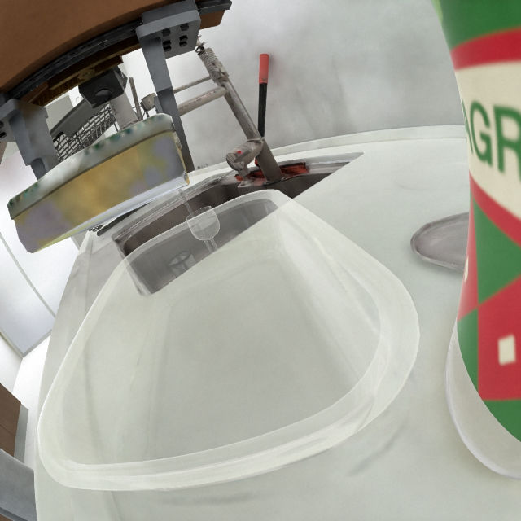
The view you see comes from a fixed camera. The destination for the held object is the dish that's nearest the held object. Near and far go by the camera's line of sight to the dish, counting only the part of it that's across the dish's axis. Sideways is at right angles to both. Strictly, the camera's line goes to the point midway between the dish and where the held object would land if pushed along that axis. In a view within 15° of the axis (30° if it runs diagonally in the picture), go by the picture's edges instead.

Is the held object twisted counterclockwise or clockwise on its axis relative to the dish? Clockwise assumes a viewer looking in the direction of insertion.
Counterclockwise

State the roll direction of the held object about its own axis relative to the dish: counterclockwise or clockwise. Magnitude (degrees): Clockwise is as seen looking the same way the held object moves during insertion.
Counterclockwise, 6°

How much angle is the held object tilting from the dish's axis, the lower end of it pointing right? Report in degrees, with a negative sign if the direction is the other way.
-6

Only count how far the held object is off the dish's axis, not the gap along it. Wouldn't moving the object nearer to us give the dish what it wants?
Yes

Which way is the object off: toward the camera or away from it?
Away from the camera, 15.0 mm.

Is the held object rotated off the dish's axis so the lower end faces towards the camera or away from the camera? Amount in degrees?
Towards, 7°

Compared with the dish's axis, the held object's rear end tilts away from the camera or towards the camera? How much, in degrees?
Away, 7°

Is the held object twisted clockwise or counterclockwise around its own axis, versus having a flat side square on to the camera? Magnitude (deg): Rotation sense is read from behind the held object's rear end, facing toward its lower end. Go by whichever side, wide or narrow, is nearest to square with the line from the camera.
Clockwise, 15°

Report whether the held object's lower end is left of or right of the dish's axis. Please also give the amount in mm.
Left, 6.6 mm

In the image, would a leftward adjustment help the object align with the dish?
No
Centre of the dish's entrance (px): [182, 270]
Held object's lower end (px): [129, 207]
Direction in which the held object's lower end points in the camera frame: [0.32, 0.89, 0.33]
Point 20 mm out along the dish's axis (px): [160, 234]
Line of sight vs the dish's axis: 69°
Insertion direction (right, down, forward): [0.36, 0.81, 0.46]
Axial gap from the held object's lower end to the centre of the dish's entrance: 36.0 mm
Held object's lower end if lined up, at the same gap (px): [142, 202]
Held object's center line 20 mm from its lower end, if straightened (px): [109, 171]
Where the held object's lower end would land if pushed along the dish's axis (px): [165, 269]
